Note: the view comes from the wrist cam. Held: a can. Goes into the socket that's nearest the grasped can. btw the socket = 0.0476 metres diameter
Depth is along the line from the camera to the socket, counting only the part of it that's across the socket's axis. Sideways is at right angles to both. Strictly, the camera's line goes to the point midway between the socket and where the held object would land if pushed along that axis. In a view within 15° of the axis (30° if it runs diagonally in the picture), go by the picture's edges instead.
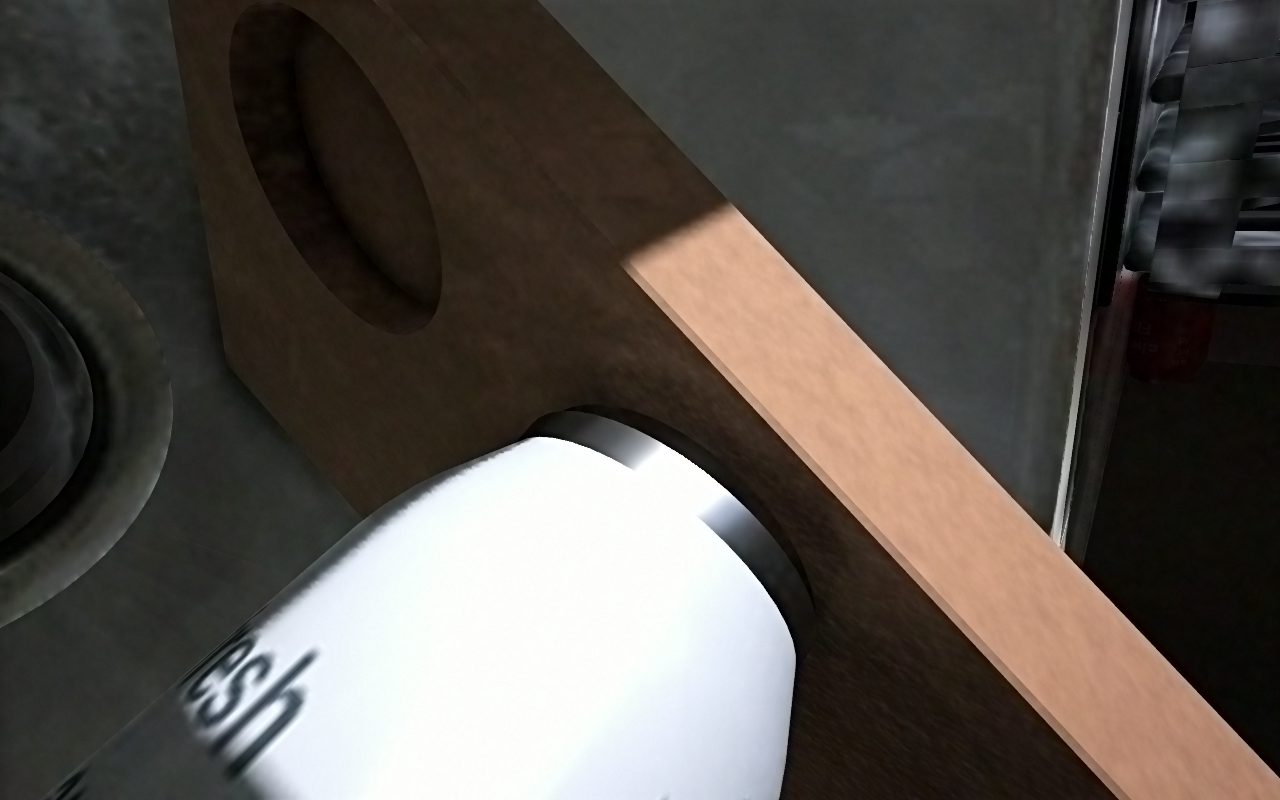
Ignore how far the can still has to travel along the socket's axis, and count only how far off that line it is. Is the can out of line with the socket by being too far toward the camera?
Yes
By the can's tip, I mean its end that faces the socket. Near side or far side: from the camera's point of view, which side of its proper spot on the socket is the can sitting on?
Near side
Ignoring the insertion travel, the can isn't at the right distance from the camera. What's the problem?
It's too close to the camera.
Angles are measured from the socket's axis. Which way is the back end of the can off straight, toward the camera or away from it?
Away from the camera, by 7°.
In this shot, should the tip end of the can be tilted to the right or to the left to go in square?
It should be tilted to the right.
